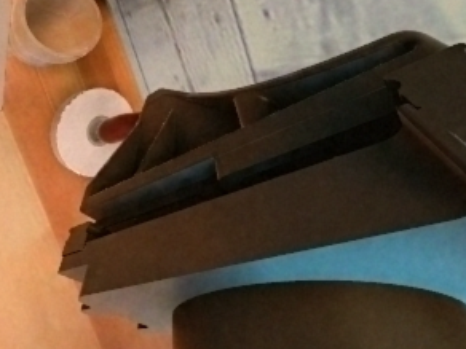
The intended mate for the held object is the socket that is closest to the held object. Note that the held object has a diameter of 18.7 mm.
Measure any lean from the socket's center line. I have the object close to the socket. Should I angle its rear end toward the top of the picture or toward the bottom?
Bottom

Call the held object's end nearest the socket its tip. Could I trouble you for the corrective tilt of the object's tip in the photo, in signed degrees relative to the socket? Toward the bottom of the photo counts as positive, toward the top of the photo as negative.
-15°

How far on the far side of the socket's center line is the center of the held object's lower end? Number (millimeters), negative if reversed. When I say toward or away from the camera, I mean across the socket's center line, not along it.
-2

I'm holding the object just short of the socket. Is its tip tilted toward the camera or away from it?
Toward the camera.
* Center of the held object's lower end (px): x=105, y=132
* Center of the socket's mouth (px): x=100, y=130
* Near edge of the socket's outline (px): x=89, y=129
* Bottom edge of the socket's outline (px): x=98, y=143
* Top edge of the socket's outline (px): x=103, y=118
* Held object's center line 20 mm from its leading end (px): x=122, y=127

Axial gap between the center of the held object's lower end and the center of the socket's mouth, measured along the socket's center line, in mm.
Can't tell exactly from this far: roughly 7 to 28 mm. A closer look would settle it.
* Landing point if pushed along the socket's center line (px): x=98, y=131
